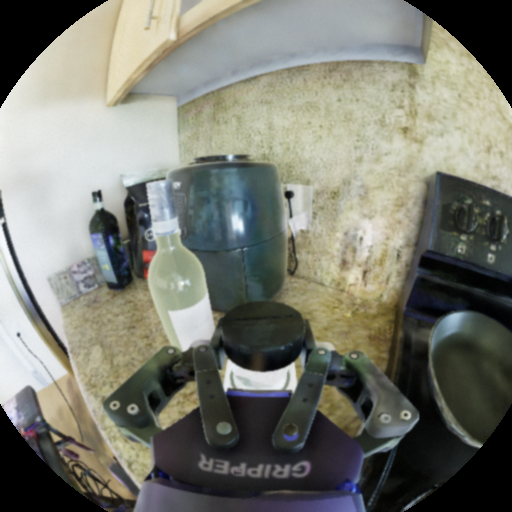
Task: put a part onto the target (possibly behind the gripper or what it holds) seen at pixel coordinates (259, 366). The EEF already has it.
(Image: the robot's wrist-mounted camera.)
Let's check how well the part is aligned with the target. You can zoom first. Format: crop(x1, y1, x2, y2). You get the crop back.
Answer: crop(190, 290, 350, 450)
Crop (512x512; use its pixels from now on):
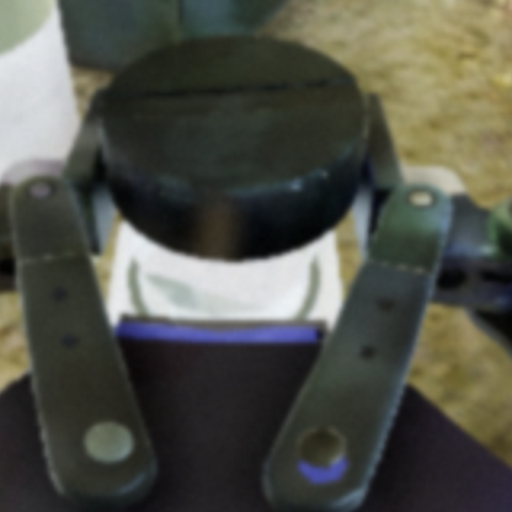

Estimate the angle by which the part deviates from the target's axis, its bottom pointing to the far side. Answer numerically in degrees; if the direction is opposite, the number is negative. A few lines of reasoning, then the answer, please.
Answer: Bottom at (234, 169)
10 mm back along its center line: (233, 134)
If it were straight, that would be at (233, 139)
The difference has a component of 5.1 px to the far side
At about 3.44 px/mm, that's 5.1 / 3.44 = 1.5 mm
Its rear end leans asin(1.5 / 10) = 9° that way, so its bottom points to the near side
So: -9

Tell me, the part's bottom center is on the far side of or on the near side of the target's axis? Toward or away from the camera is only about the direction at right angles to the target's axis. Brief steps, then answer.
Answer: Bottom at (234, 169), target at (223, 243)
Gap along the axis ≈ 40.3 mm
Pushed straight on, it lands at (234, 263)
Its miss has a component of 20.1 px to the near side
Scale that way ≈ 3.04 px/mm
Offset = 20.1 / 3.04 = 6.6 mm
So: Near side

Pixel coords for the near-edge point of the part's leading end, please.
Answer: (236, 263)

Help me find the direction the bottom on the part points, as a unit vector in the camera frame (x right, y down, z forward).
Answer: [0.02, 0.96, 0.30]

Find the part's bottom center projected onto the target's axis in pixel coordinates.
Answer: (221, 147)
